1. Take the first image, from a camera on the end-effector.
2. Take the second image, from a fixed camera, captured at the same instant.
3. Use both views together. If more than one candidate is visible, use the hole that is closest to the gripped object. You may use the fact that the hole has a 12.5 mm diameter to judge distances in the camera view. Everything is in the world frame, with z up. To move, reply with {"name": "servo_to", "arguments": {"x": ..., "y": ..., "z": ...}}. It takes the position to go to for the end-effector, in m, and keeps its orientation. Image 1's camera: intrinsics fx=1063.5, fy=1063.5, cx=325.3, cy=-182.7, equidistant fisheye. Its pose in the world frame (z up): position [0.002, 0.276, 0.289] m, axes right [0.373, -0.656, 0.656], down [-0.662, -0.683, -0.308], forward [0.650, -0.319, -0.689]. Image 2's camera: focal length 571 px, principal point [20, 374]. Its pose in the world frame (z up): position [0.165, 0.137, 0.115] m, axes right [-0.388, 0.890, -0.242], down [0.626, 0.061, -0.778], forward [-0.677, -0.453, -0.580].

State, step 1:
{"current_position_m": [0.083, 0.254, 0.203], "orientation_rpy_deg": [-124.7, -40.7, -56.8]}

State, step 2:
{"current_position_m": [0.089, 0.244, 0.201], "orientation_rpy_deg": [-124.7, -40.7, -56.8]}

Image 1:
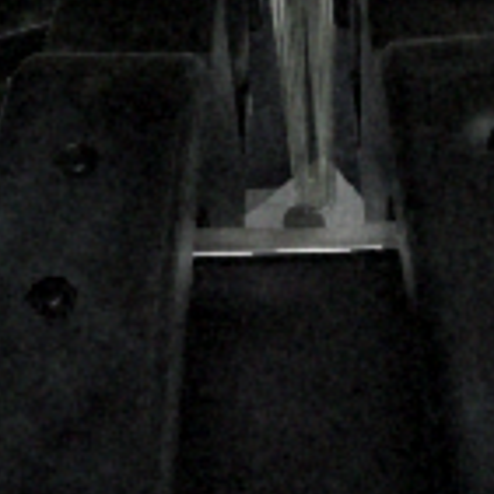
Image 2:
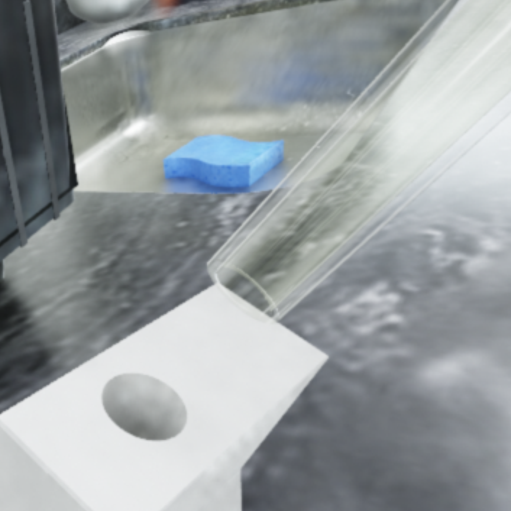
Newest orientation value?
[-124.7, -40.7, -56.8]

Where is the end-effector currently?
[0.089, 0.244, 0.201]
